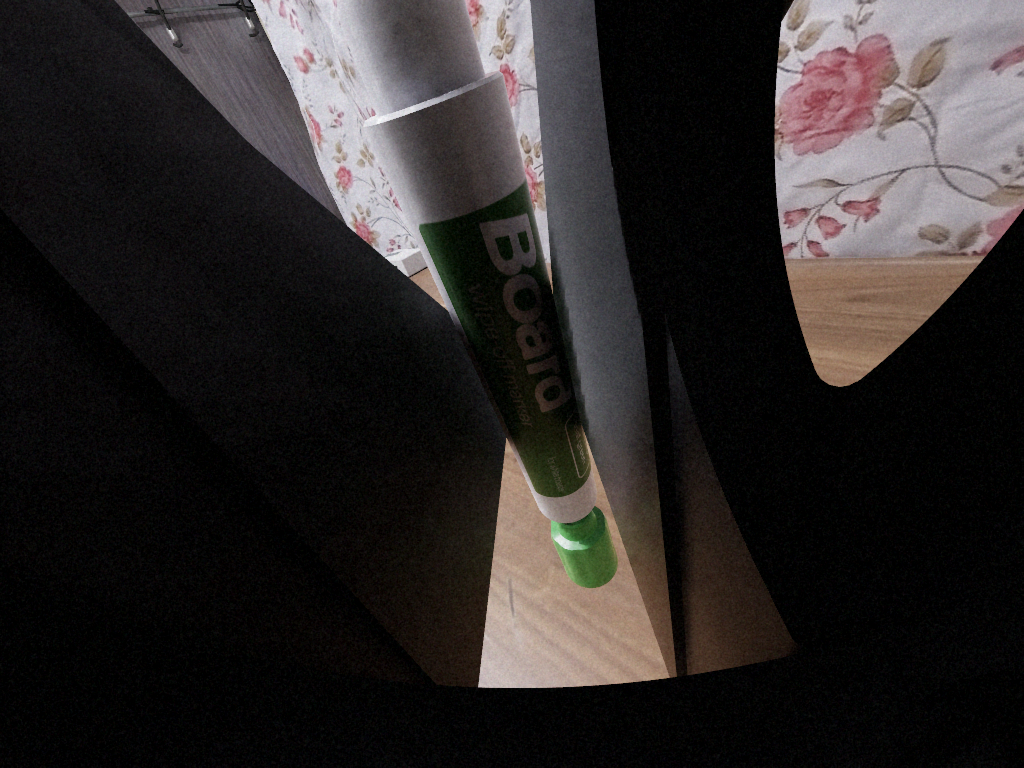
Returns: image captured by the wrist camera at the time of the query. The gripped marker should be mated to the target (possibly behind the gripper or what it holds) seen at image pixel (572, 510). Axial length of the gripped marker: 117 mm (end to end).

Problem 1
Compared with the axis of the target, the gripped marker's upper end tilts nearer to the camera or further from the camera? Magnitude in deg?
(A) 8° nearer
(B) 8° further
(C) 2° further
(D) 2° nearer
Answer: A
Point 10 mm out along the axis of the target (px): [564, 488]
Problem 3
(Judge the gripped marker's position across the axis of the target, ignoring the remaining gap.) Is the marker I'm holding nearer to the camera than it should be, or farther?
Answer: It's farther than it should be.
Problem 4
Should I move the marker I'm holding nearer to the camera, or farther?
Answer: I should move it nearer.
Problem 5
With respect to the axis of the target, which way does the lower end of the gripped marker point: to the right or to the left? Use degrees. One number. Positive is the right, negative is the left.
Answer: -1
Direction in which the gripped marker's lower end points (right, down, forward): [0.27, 0.71, 0.65]
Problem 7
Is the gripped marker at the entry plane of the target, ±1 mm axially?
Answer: No
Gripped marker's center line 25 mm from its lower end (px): [548, 440]
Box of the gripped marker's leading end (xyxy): [536, 468, 597, 524]
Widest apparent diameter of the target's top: 37 px
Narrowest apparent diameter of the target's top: 32 px
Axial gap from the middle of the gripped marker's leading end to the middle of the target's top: 4.6 mm
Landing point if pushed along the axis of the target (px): [570, 504]
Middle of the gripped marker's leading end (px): [566, 494]
